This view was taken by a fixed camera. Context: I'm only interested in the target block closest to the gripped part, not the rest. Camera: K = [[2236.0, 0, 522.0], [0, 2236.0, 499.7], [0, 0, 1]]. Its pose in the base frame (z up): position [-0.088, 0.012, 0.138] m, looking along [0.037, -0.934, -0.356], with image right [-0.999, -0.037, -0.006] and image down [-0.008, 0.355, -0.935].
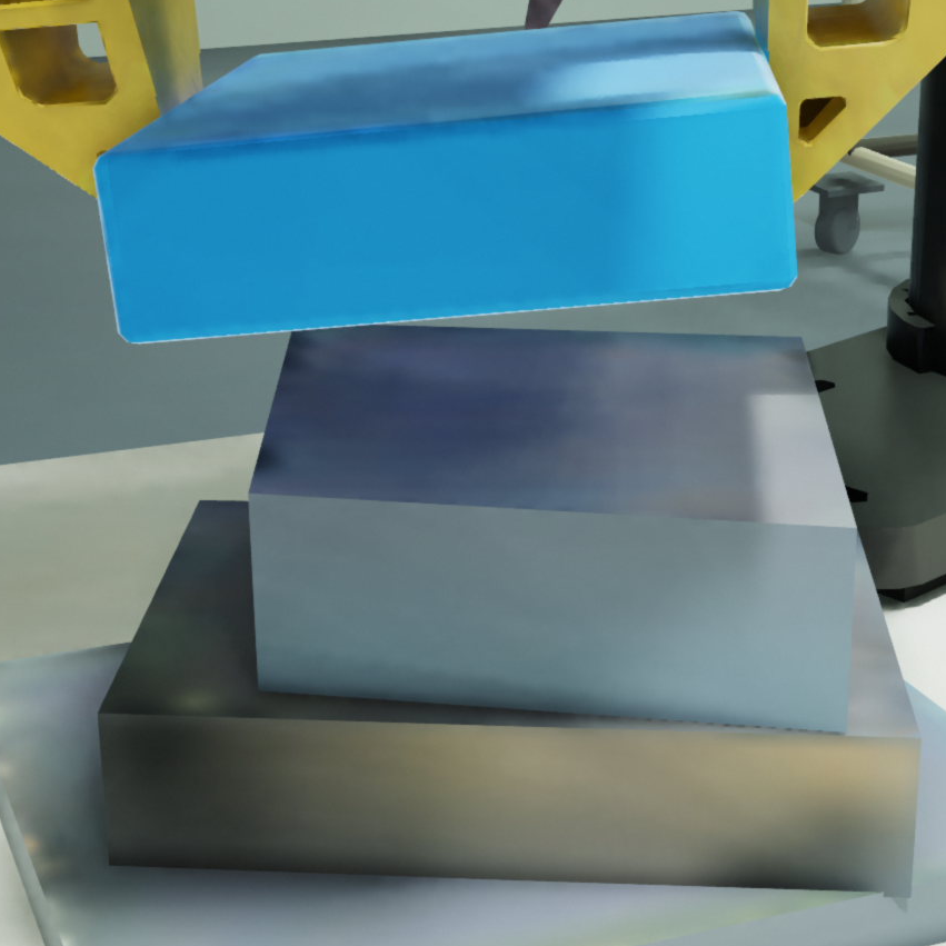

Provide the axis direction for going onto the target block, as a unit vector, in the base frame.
[0.00, 0.00, -1.00]
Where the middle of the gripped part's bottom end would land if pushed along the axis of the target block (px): (484,411)

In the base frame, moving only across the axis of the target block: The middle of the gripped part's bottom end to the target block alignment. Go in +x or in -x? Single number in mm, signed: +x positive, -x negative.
-7

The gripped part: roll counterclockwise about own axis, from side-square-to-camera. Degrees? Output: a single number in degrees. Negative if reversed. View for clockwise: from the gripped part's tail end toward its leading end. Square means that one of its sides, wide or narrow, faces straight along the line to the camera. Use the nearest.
-6

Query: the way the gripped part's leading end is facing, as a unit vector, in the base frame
[-0.10, 0.07, -0.99]

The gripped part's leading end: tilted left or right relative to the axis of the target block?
Right

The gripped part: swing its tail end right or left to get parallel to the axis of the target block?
Right

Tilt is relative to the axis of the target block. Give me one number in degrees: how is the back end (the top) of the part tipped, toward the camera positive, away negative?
-4°

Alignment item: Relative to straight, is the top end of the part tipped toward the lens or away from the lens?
The top end is tipped 4° away from the lens.

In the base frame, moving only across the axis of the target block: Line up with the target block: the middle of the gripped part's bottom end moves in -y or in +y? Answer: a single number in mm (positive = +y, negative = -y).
0
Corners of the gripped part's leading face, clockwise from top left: (96,352), (268,191), (758,147), (799,292)
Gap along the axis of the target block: 22 mm
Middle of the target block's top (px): (539,410)
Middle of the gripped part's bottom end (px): (482,232)
